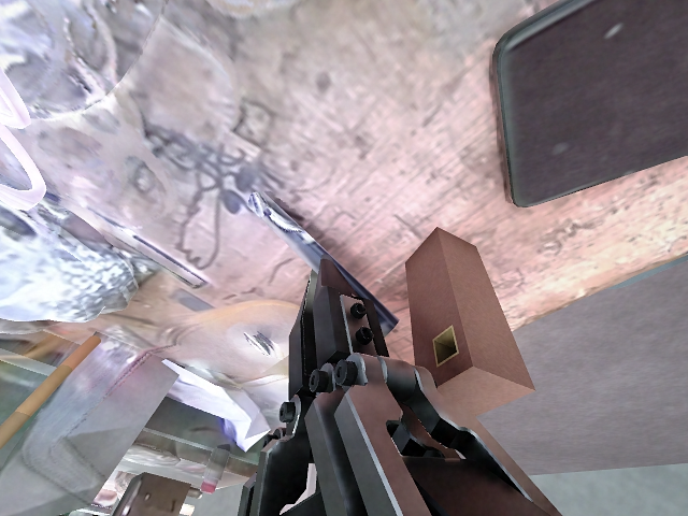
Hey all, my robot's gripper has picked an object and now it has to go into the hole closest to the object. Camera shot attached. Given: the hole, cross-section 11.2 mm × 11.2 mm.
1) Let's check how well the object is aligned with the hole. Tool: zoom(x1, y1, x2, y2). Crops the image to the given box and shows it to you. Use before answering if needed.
zoom(370, 280, 500, 410)
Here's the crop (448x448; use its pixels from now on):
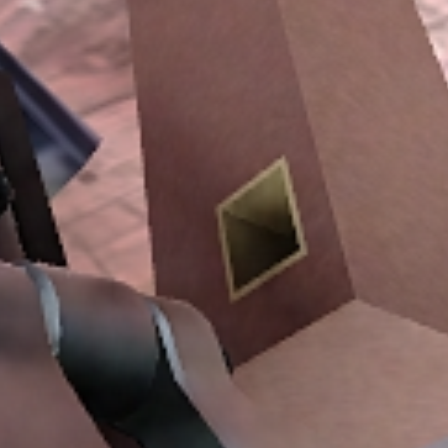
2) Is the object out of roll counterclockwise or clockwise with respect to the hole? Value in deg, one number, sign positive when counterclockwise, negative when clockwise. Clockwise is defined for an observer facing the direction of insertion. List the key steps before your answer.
Across its leading end, its midline runs from [58, 188] to [94, 153]
Matched to the hole, that would run from [60, 186] to [92, 155]
So it's rolled about 9° counterclockwise
So: 9
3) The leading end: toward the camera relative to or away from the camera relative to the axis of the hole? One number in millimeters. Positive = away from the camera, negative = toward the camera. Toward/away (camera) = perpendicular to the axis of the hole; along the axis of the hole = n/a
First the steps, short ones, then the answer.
Leading end at [76, 171], hole at [258, 228]
Gap along the axis ≈ 16.2 mm
Pushed straight in, it lands at [179, 212]
Its miss has a component of 80.0 px away from the camera
Scale that way ≈ 4.8 px/mm
Offset = 80.0 / 4.8 = 16.7 mm
So: 16.7
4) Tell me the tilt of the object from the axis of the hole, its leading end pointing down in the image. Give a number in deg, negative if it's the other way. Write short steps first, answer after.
Leading end at [76, 171]
10 mm back along its center line: [19, 117]
If it were straight, that would be at [9, 145]
The difference has a component of 29.8 px up in the image
At about 7.73 px/mm, that's 29.8 / 7.73 = 3.9 mm
Its rear end leans asin(3.9 / 10) = 23° that way, so its leading end points down in the image
So: 23
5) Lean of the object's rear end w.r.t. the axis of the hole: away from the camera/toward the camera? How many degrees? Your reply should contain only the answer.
22° away
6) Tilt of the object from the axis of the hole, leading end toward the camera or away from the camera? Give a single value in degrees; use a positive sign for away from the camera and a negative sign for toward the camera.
-22
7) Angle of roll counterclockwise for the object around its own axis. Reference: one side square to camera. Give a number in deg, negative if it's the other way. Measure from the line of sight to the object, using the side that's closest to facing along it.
-34
